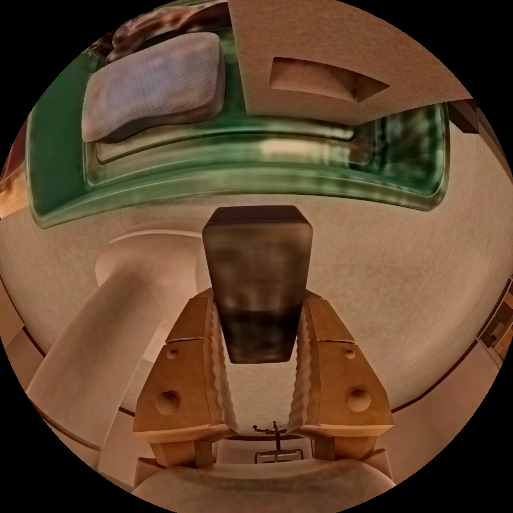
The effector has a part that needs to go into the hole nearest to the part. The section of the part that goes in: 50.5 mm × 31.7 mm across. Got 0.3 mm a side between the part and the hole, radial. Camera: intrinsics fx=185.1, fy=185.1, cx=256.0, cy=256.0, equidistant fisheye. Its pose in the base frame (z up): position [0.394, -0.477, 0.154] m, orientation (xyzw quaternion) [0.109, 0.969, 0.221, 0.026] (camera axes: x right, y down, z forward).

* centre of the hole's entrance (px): x=326, y=82
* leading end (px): x=256, y=212
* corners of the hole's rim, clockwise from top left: x=273, y=56, x=391, y=86, x=357, y=103, x=268, y=88
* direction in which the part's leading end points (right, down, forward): [-0.02, -0.86, -0.51]
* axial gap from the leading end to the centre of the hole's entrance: 68 mm
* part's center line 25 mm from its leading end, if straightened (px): x=256, y=258
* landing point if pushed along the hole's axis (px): x=256, y=82

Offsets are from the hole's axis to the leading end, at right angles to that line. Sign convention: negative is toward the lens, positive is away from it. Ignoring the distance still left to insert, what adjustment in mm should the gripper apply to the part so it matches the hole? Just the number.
-3

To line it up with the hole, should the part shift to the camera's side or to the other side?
the camera's side

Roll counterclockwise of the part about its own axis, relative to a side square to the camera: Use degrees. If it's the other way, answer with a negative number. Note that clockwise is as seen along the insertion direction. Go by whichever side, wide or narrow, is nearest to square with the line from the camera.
-1

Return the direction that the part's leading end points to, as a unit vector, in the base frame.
[-0.20, -0.98, 0.08]

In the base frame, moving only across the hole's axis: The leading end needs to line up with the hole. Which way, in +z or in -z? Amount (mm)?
9 mm +z

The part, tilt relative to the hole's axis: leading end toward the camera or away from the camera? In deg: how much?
5° toward

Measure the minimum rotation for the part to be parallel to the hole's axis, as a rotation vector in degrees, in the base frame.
[5, -1, -1]

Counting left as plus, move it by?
-33 mm
